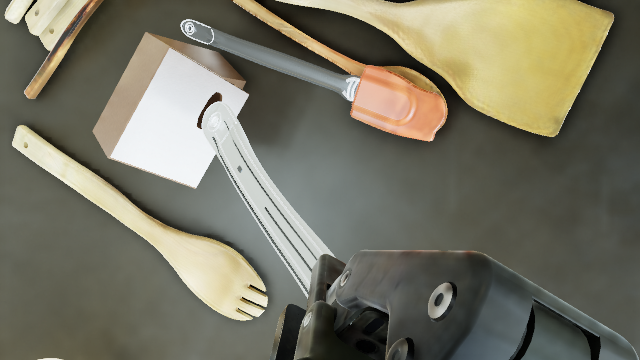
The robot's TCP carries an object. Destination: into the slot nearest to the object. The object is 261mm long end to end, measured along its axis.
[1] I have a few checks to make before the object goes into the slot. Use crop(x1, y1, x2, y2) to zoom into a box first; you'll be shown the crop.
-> crop(150, 50, 280, 180)
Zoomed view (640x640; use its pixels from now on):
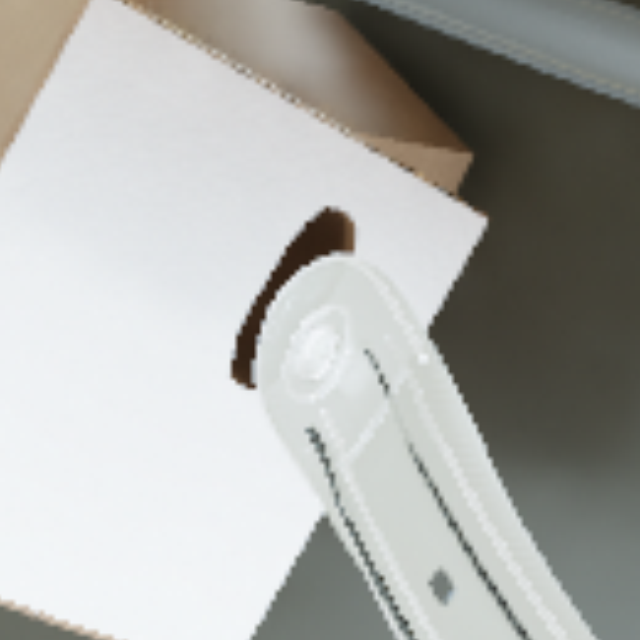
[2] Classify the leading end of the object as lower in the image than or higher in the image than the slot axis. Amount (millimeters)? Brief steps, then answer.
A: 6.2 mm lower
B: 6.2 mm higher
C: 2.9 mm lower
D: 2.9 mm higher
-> Leading end at (292, 296), slot at (292, 299)
Gap along the axis ≈ 6.3 mm
Pushed straight in, it lands at (273, 281)
Its miss has a component of 22.1 px up in the image
Scale that way ≈ 7.64 px/mm
Offset = 22.1 / 7.64 = 2.9 mm
Answer: D
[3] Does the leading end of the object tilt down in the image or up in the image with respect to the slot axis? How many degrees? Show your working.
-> Leading end at (292, 296)
50 mm back along its center line: (438, 521)
If it were straight, that would be at (473, 438)
The difference has a component of 76.5 px down in the image
At about 8.52 px/mm, that's 76.5 / 8.52 = 9.0 mm
Its back end leans asin(9.0 / 50) = 10° that way, so its leading end points up in the image
Answer: Up, 10°
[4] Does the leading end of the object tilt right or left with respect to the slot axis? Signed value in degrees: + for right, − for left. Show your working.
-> Leading end at (292, 296)
50 mm back along its center line: (438, 521)
If it were straight, that would be at (473, 438)
The difference has a component of 40.5 px left
At about 8.89 px/mm, that's 40.5 / 8.89 = 4.6 mm
Its back end leans asin(4.6 / 50) = 5° that way, so its leading end points right
Answer: 5
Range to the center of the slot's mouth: 28.0 cm
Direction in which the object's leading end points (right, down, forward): [-0.48, -0.59, 0.65]
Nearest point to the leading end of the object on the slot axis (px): (312, 314)
